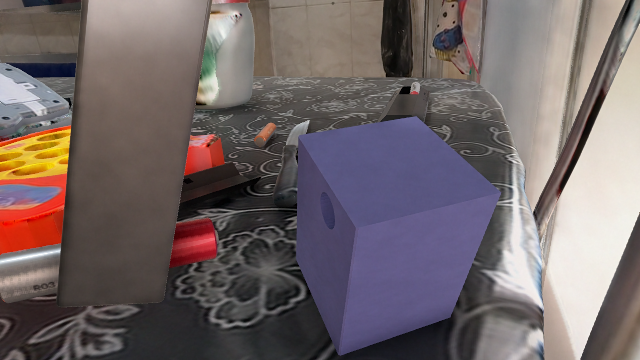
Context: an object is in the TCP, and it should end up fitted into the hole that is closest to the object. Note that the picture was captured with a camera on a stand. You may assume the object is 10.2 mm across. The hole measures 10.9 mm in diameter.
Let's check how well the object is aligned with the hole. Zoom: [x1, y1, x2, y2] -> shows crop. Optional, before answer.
[120, 80, 360, 320]
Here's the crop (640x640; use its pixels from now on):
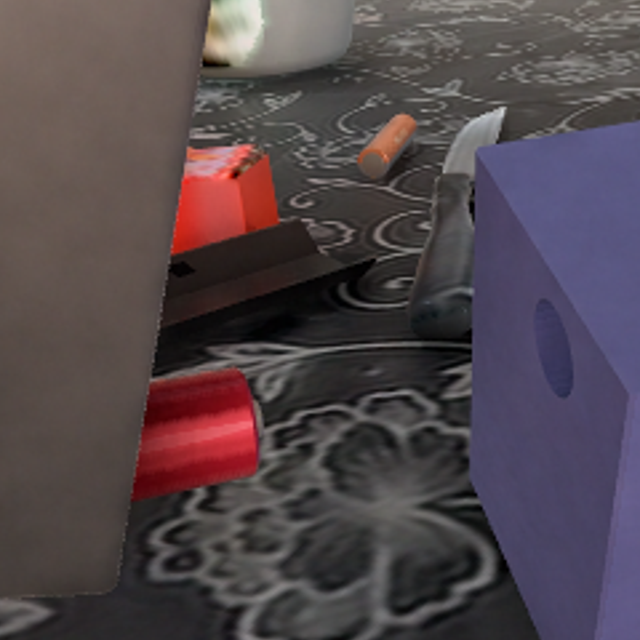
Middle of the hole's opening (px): (553,348)
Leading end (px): (259,418)
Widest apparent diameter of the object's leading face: 110 px
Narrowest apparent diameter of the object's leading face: 18 px
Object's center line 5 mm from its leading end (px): (205,428)
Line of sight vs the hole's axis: 72°
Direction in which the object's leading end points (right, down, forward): [0.90, -0.14, 0.41]
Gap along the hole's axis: 31.3 mm
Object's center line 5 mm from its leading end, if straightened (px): (204,430)
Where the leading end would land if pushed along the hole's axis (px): (567,348)

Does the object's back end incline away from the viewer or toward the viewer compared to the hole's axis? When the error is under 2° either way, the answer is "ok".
Toward

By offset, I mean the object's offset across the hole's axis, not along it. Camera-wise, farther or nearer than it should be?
Nearer

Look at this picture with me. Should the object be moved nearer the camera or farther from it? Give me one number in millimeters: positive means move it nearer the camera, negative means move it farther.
-4.8 mm
